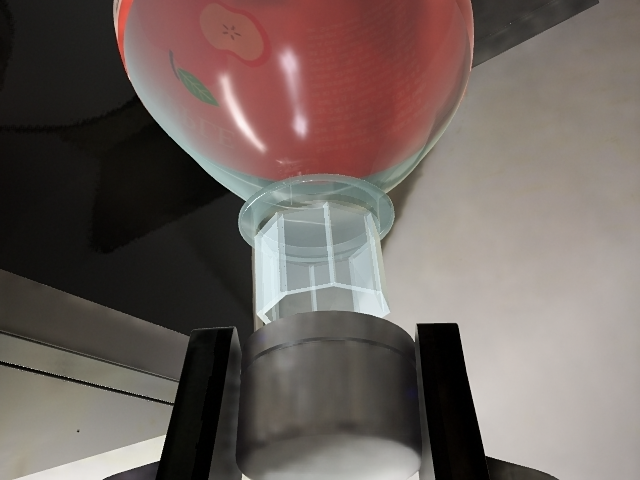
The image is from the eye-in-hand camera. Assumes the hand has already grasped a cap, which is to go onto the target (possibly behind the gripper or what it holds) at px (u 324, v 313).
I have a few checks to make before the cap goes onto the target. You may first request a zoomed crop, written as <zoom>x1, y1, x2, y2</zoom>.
<zoom>140, 130, 490, 480</zoom>
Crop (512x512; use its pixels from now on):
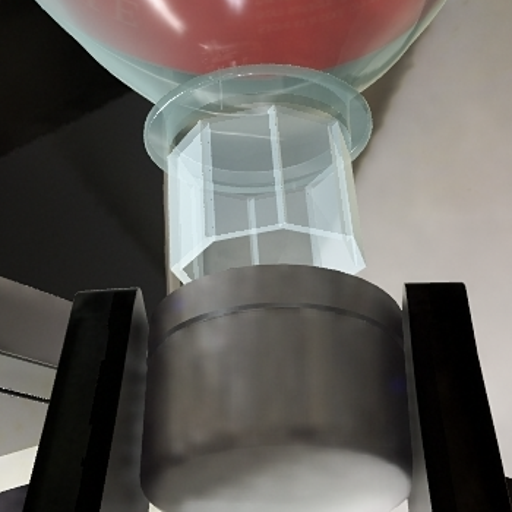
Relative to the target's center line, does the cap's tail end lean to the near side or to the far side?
Near side
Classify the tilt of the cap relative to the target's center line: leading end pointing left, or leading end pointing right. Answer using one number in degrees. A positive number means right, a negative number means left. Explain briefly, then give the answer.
Leading end at (276, 330)
20 mm back along its center line: (280, 494)
If it were straight, that would be at (290, 500)
The difference has a component of 10.1 px left
At about 9.07 px/mm, that's 10.1 / 9.07 = 1.1 mm
Its tail end leans asin(1.1 / 20) = 3° that way, so its leading end points right
Answer: 3
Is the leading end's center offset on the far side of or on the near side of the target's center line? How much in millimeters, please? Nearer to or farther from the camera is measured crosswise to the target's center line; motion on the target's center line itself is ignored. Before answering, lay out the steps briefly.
Leading end at (276, 330), target at (269, 268)
Gap along the axis ≈ 9.7 mm
Pushed straight on, it lands at (270, 258)
Its miss has a component of 10.0 px to the near side
Scale that way ≈ 3.15 px/mm
Offset = 10.0 / 3.15 = 3.2 mm
Answer: 3.2 mm to the near side
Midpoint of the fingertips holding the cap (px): (273, 337)
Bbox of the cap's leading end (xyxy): [149, 262, 404, 385]
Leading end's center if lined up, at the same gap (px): (275, 339)
